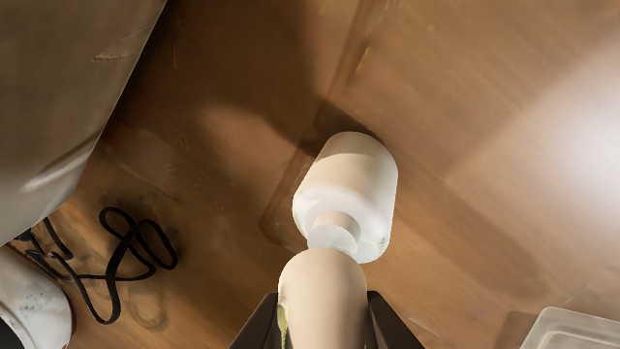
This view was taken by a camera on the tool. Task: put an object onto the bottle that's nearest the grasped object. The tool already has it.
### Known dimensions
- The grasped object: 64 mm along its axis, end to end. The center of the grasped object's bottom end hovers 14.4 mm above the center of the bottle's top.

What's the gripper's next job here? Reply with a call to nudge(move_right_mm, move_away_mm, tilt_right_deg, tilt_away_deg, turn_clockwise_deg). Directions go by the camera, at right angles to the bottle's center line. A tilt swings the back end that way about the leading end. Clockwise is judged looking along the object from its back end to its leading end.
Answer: nudge(-1.2, -2.4, -11, 10, 0)
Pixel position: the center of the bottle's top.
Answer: [331, 245]
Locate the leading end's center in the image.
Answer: [322, 283]
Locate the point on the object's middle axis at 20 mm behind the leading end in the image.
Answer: [322, 334]
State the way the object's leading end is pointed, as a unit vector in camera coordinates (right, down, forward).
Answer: [0.03, -0.34, 0.94]
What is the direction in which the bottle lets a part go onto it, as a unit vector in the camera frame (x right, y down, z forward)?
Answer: [0.26, -0.44, 0.86]
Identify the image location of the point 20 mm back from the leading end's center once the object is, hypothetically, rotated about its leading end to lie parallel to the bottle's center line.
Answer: [303, 340]
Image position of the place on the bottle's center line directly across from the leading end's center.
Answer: [320, 276]
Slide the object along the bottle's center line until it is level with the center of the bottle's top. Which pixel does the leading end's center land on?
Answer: [333, 252]
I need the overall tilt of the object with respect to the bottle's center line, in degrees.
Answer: 15.0°
